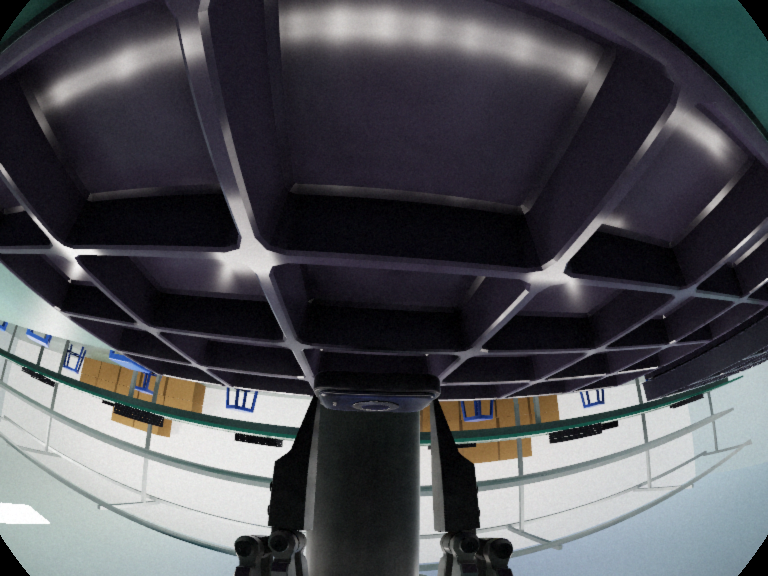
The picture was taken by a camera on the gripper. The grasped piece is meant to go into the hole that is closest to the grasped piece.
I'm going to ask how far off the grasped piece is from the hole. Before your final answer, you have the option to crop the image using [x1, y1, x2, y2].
[170, 200, 540, 570]
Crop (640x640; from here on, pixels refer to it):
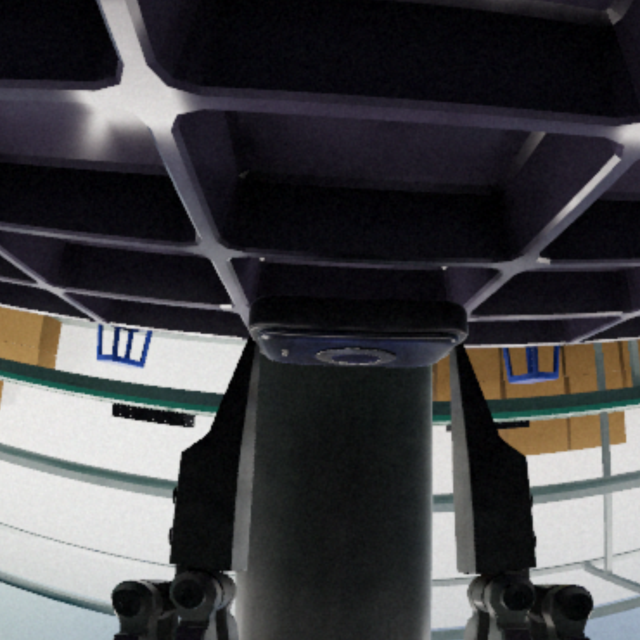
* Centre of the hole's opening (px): [359, 295]
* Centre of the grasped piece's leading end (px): [356, 318]
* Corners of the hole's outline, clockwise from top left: [224, 255], [508, 268], [452, 318], [248, 310]
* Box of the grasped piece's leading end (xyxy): [251, 291, 465, 337]
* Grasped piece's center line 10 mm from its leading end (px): [355, 356]
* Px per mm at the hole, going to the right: 3.6
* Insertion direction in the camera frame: [0.01, -0.87, 0.50]
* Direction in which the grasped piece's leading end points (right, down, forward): [0.00, -0.84, 0.55]
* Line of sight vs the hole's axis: 75.2°
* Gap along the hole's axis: 9.5 mm
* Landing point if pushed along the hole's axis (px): [357, 282]
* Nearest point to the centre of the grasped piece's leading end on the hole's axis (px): [358, 327]

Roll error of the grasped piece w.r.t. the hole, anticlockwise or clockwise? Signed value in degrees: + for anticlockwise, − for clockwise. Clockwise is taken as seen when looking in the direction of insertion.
0.7

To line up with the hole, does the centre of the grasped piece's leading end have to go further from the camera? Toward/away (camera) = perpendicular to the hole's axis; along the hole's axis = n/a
Yes

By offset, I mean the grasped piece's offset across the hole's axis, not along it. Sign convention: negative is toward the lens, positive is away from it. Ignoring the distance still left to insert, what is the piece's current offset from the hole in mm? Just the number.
-12.3

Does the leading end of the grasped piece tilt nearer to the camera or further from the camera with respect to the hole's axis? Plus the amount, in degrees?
Further, 3.5°

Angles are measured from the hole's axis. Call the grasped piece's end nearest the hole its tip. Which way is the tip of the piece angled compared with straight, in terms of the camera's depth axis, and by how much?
Away from the camera, 3.5°

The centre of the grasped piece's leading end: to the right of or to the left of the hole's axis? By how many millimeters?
Left, 0.7 mm

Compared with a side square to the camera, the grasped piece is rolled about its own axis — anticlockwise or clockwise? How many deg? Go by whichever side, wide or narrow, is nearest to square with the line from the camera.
Clockwise, 3.8°
